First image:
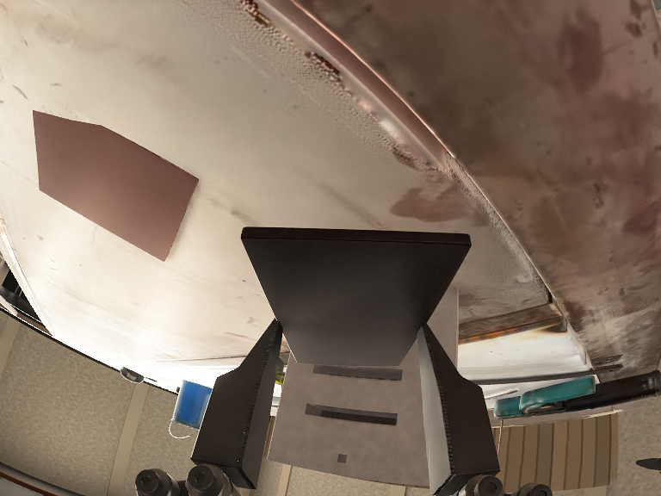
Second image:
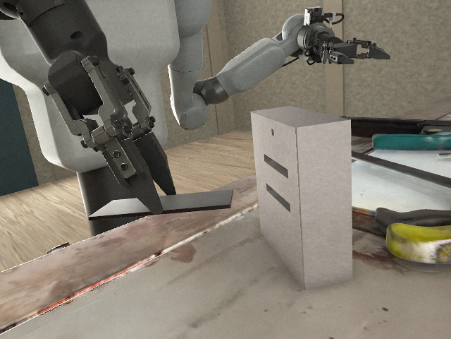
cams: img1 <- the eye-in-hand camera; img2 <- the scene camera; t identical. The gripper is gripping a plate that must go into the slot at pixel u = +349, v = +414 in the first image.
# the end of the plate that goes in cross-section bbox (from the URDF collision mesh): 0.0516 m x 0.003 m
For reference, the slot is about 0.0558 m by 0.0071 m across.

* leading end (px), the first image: (347, 362)
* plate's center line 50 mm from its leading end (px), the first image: (350, 329)
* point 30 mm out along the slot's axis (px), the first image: (335, 407)
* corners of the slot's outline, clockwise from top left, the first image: (306, 403), (397, 413), (396, 425), (304, 414)
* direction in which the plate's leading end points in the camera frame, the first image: [0.03, 0.55, 0.83]
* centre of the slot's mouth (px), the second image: (275, 165)
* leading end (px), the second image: (232, 197)
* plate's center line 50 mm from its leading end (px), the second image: (171, 203)
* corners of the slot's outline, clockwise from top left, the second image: (263, 153), (287, 169), (288, 179), (264, 161)
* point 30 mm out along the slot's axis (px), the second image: (238, 171)
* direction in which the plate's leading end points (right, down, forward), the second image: [0.99, -0.10, -0.08]
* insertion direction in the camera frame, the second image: [0.97, -0.16, 0.18]
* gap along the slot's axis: 37 mm
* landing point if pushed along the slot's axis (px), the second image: (275, 190)
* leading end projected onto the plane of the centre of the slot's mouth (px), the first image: (362, 378)
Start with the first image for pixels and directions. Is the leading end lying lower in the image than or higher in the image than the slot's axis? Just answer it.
higher
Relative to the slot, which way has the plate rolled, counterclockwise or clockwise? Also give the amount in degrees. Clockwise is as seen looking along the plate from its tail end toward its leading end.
counterclockwise, 7°
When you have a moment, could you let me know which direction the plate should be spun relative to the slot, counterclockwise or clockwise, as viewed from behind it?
Clockwise
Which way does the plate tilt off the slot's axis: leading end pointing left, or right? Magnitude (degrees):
left, 15°
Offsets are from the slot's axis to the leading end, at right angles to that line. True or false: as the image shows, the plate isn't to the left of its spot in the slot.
True
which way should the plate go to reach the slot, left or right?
left
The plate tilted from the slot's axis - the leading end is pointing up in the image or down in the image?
up
